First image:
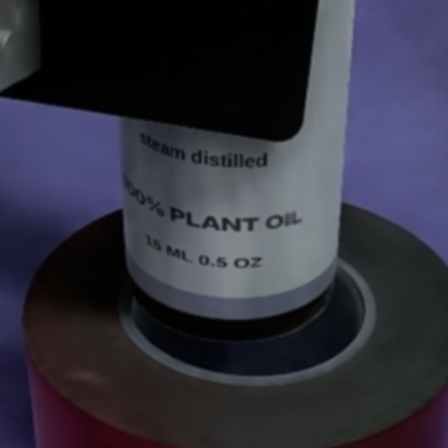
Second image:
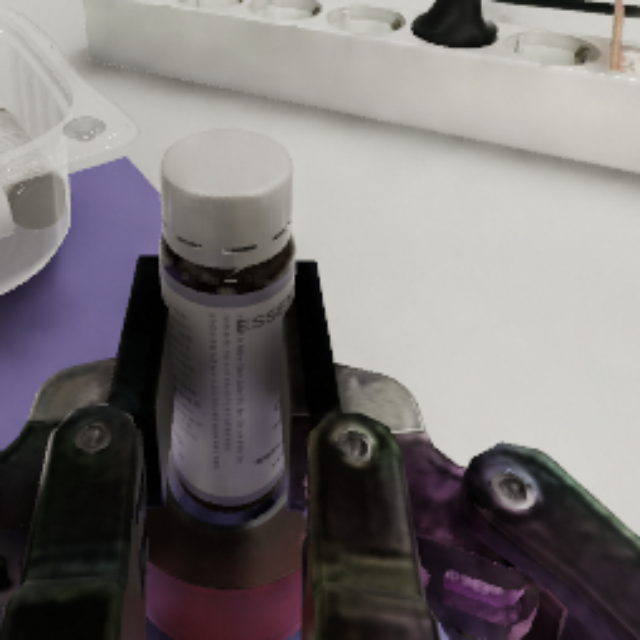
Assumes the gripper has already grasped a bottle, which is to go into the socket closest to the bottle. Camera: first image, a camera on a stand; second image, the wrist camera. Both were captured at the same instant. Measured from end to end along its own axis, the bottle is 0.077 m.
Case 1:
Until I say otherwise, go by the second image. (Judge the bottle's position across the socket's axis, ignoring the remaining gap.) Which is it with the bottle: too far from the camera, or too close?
Too close to the camera, 1.7 mm.
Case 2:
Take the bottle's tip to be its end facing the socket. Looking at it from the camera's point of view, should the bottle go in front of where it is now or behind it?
behind
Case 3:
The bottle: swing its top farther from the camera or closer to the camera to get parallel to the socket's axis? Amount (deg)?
0 degrees
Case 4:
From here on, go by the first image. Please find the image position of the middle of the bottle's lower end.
(232,286)
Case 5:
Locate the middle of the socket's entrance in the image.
(247,303)
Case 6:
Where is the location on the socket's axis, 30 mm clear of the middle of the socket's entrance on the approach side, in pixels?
(249,63)
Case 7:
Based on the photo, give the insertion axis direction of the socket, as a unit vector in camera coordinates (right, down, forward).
[-0.10, 0.73, 0.68]
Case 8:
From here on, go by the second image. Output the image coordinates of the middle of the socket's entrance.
(228,463)
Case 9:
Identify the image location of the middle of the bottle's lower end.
(229,463)
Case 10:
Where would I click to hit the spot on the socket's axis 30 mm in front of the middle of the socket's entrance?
(229,367)
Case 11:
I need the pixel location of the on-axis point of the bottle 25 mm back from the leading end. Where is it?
(228,383)
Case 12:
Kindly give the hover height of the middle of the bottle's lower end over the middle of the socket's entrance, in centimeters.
0.24
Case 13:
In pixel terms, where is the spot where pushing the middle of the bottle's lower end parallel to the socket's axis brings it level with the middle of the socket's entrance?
(229,470)
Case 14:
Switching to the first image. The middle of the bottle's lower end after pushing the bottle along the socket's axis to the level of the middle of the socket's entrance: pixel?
(232,303)
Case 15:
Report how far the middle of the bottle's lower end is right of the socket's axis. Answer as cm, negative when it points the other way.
-0.17
